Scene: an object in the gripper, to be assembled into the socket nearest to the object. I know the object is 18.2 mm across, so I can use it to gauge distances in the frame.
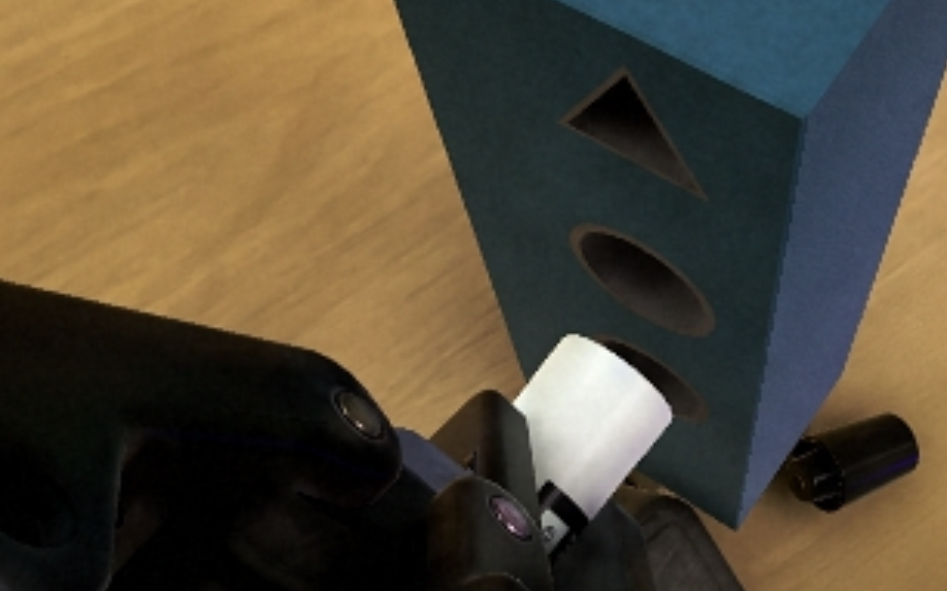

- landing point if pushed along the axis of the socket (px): (665, 312)

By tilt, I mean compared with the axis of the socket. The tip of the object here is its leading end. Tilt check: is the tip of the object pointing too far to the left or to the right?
right
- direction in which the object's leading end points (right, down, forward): [0.62, -0.77, 0.13]
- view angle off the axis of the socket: 70 degrees

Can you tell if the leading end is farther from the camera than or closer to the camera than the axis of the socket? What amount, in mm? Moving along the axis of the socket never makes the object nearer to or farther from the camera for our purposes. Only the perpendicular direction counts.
farther, 4.2 mm

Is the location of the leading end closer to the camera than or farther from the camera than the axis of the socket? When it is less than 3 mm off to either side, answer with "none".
farther
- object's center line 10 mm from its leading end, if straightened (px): (576, 436)
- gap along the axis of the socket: 11.2 mm
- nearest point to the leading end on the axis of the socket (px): (593, 347)
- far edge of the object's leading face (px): (609, 389)
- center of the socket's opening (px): (641, 281)

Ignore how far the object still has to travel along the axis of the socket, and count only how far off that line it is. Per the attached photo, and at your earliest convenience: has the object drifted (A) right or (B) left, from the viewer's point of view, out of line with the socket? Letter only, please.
A
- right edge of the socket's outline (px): (702, 324)
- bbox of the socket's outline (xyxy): [579, 232, 704, 328]
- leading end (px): (619, 376)

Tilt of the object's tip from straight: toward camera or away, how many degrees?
Toward, 2°

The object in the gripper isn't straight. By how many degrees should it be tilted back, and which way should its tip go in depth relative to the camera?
2°, tip away from the camera
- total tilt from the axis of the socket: 4 degrees
